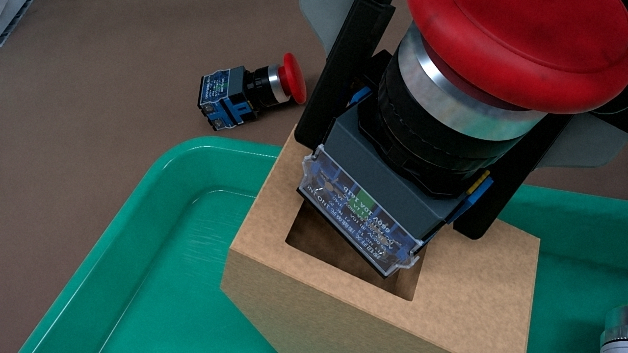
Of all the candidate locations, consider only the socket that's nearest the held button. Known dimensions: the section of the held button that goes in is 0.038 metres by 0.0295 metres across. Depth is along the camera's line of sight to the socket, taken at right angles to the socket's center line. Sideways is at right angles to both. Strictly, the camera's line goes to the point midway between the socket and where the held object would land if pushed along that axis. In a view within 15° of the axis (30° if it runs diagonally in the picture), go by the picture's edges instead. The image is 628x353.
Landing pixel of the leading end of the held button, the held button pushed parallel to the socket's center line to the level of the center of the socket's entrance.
(366, 211)
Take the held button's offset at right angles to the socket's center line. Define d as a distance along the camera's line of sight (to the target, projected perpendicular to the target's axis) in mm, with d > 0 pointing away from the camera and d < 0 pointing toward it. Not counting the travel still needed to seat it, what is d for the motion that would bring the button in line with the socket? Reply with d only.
-4.8
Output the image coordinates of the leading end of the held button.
(370, 205)
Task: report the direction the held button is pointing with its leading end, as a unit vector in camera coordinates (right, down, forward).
[-0.23, 0.48, 0.84]
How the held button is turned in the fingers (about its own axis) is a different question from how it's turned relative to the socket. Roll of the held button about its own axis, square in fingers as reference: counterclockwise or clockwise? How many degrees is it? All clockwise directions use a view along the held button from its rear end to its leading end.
Clockwise, 16 degrees
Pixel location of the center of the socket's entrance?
(364, 227)
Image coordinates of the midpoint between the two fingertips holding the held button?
(384, 184)
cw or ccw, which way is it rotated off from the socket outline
cw
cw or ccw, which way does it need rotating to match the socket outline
ccw
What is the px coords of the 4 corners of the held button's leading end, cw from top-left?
(295, 191), (359, 140), (441, 218), (383, 280)
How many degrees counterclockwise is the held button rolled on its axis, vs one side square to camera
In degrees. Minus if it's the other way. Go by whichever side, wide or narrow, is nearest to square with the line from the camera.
-8
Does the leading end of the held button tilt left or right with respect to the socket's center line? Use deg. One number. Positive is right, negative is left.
0
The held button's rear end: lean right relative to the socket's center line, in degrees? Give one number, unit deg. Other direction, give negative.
0
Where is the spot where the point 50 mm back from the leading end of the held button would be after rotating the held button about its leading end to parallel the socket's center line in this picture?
(453, 98)
